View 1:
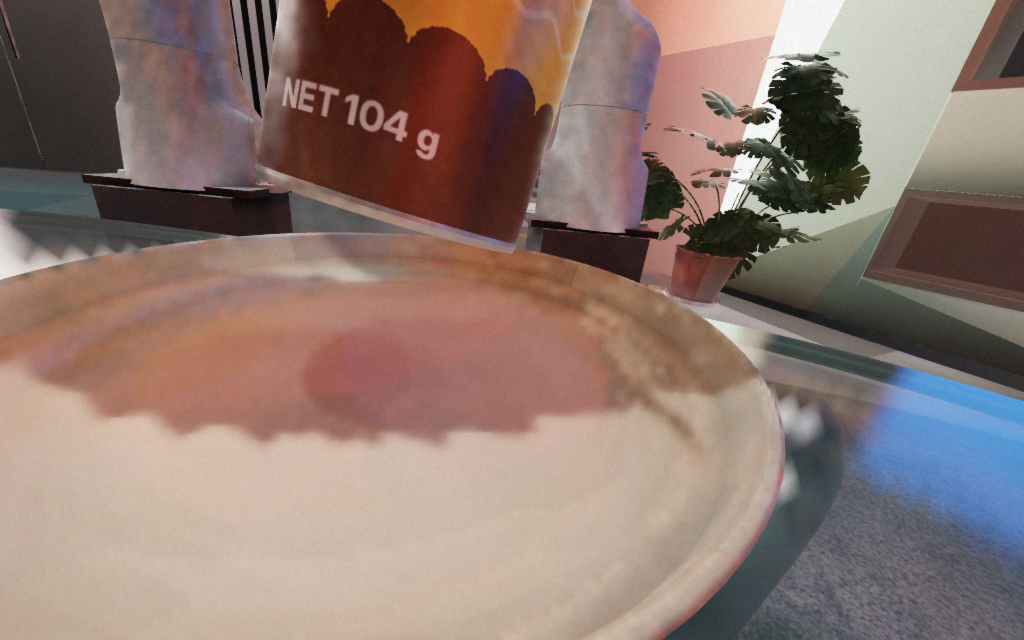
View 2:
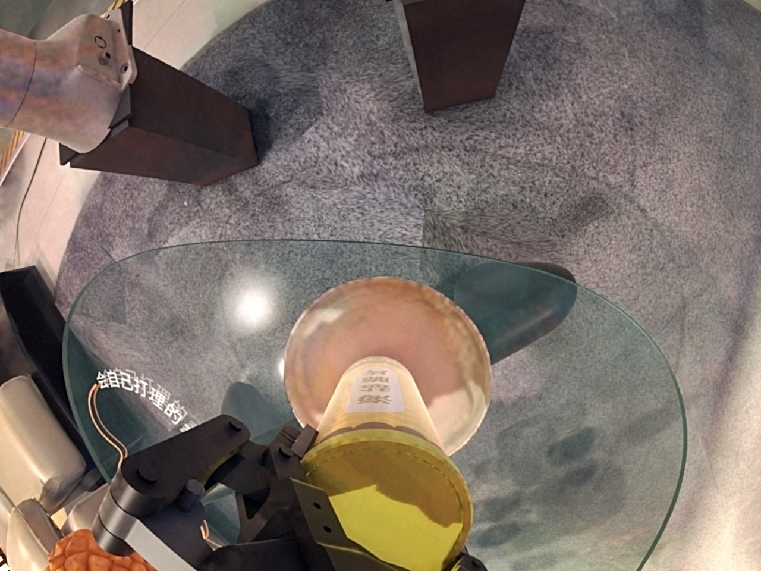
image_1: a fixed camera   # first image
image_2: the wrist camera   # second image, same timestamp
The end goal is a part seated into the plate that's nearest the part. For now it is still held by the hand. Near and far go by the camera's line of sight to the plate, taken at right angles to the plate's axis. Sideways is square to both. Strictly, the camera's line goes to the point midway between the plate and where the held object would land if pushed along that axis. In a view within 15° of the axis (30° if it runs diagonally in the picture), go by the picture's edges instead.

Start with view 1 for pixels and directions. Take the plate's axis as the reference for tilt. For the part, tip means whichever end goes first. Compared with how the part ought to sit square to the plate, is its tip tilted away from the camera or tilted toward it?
Toward it

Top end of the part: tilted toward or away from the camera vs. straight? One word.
away

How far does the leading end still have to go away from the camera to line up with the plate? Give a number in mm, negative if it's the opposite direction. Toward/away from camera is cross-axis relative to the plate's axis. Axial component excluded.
-1

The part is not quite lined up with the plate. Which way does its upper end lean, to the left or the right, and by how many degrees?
To the right, 13°

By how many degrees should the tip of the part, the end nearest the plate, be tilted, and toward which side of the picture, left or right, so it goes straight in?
13° to the right
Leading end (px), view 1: [399, 216]
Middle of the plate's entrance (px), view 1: [405, 296]
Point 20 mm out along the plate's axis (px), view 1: [405, 230]
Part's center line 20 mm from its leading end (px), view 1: [416, 143]
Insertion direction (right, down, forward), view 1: [-0.11, 0.92, 0.38]
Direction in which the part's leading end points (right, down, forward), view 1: [-0.30, 0.93, 0.22]
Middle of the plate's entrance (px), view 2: [383, 384]
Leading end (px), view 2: [376, 394]
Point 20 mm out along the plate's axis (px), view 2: [379, 393]
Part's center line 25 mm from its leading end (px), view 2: [376, 402]
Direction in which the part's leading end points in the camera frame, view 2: [-0.01, 0.04, 1.00]
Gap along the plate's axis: 24 mm
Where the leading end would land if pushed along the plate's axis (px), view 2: [381, 384]
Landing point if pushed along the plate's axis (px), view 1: [399, 295]

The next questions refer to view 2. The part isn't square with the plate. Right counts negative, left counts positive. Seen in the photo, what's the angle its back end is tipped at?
-5°

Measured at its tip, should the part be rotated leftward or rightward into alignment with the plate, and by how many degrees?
Rightward, 5°
